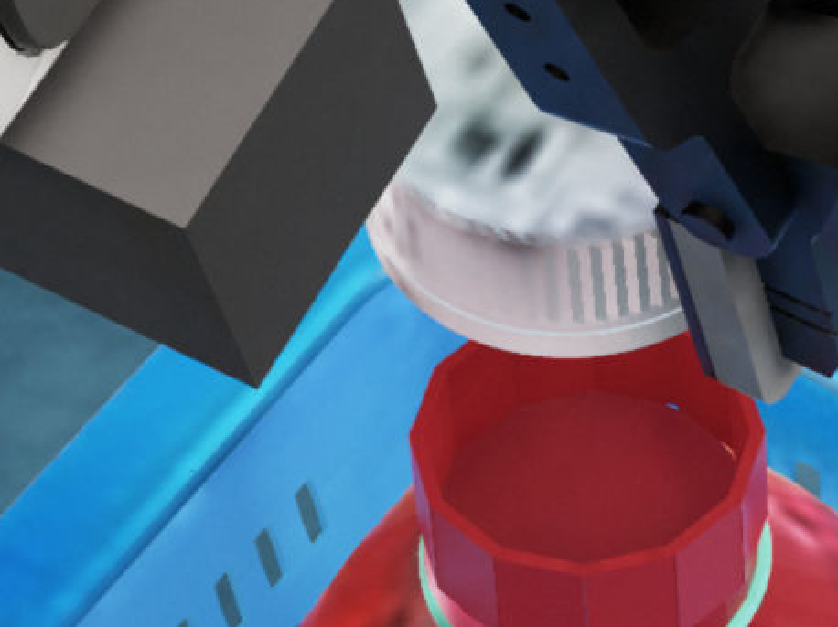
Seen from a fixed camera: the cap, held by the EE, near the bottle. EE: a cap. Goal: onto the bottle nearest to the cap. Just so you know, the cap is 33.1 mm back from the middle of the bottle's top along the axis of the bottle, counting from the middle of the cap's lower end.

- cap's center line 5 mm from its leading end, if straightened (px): [574, 152]
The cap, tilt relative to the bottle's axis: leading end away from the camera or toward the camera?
away
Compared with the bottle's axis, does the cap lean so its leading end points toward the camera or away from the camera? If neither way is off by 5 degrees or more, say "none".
none
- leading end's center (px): [576, 187]
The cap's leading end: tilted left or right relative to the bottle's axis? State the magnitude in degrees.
right, 1 degree
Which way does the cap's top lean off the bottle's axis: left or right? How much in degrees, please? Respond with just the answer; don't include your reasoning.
left, 1 degree
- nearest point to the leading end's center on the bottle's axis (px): [571, 214]
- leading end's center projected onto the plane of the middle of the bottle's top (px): [591, 406]
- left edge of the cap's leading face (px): [363, 203]
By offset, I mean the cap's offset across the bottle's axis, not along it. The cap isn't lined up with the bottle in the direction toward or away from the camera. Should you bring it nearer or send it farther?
Nearer
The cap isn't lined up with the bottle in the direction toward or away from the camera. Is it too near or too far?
Too far
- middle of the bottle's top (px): [586, 433]
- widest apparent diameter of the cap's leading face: 428 px
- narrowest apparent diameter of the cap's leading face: 333 px
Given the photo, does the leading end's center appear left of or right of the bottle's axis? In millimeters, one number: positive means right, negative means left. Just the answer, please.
0.7
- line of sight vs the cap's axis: 39 degrees
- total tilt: 2 degrees
